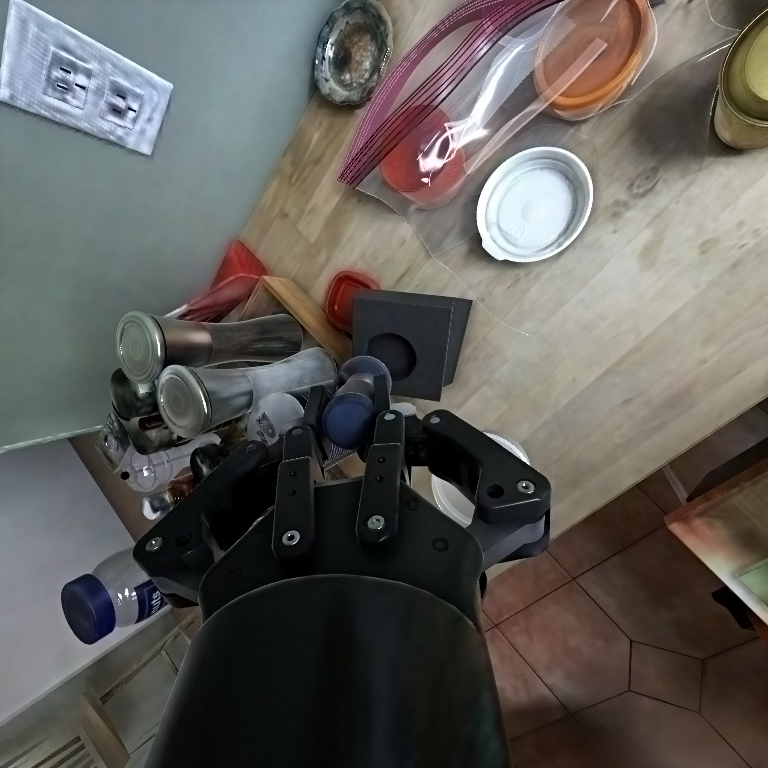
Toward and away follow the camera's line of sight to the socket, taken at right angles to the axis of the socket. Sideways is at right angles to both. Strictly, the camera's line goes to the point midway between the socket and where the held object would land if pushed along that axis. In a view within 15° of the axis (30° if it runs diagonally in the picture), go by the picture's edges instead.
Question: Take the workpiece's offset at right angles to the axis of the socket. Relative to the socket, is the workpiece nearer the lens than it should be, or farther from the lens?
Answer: Farther
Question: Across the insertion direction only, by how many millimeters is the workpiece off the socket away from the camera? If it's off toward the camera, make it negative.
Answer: +7.3 mm
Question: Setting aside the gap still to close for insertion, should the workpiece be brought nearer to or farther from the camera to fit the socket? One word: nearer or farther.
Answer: nearer
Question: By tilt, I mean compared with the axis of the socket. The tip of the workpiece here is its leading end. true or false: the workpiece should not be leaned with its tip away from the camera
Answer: true
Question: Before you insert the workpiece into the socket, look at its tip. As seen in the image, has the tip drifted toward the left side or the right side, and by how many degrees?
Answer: The left side, 2 degrees
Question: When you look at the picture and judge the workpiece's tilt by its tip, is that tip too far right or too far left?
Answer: The tip is too far left.
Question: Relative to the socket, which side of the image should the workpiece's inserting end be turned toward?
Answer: Right
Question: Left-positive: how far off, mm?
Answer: 10.8 mm
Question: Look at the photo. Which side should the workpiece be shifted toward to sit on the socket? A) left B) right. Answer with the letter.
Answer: B
